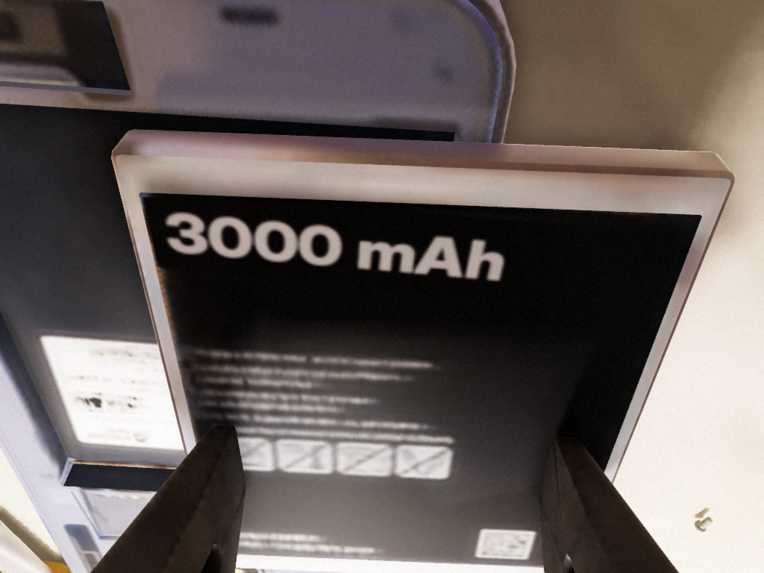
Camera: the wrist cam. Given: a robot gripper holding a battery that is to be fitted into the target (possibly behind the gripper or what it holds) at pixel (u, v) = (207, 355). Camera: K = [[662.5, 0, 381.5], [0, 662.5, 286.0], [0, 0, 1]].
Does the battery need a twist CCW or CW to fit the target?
It needs a 2° twist CW.
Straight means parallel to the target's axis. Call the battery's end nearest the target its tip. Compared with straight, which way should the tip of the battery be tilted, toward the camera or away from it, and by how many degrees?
Toward the camera, 4°
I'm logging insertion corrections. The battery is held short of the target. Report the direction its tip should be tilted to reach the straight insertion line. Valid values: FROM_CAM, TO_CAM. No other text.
TO_CAM
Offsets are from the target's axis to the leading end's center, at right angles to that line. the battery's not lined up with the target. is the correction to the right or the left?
to the left
